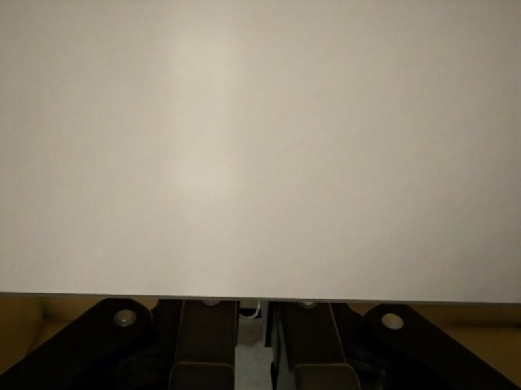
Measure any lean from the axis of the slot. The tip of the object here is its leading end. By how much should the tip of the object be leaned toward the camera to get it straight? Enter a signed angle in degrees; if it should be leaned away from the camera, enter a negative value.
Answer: -8°
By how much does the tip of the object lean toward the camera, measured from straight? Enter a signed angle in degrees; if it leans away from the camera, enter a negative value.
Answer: 8°
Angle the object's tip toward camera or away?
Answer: away
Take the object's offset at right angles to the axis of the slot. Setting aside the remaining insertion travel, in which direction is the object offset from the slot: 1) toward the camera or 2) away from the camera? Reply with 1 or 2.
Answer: 1
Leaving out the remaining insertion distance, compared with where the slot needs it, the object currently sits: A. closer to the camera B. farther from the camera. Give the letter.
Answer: A
